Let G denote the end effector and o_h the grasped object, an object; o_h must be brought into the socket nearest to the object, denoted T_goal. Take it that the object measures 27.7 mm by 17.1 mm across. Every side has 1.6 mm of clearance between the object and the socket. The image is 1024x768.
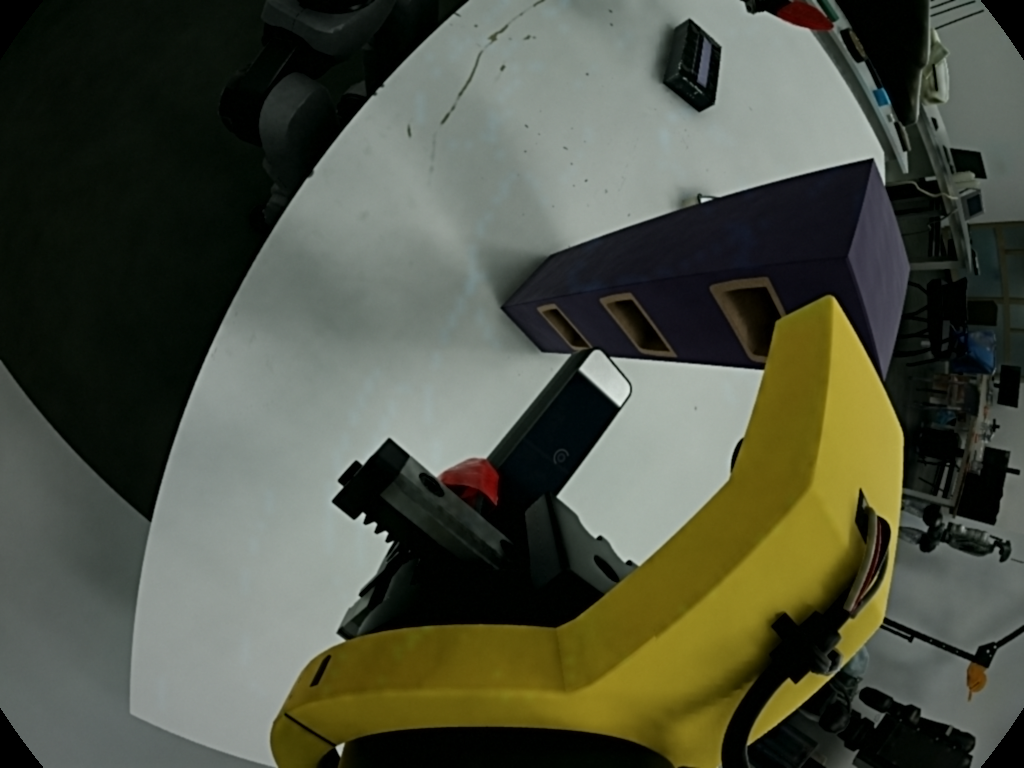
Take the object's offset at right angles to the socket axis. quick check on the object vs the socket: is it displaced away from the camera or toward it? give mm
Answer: away from the camera, 2.1 mm
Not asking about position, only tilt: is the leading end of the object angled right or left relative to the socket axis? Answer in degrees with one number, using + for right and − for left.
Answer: -1.1
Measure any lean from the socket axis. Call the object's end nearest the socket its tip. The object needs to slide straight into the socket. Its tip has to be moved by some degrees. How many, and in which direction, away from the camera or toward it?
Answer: 5.2 degrees, toward the camera.
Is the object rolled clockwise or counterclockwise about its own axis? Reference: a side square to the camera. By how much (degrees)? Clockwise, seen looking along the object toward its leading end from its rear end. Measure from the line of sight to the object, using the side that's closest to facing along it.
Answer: 26.1 degrees clockwise
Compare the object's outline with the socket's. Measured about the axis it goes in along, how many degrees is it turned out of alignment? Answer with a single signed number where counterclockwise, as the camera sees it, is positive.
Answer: +3.6 degrees
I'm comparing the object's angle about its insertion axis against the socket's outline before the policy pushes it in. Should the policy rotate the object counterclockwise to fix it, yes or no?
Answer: No.
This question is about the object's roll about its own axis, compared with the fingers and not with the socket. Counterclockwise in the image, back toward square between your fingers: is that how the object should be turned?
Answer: Yes
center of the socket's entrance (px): [637, 326]
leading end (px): [605, 366]
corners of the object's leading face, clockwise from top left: [577, 347], [599, 344], [634, 386], [611, 386]
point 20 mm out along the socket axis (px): [611, 359]
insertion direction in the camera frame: [0.64, -0.74, 0.18]
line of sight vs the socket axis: 62.3 degrees
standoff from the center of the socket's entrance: 23.7 mm
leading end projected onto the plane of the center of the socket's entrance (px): [635, 328]
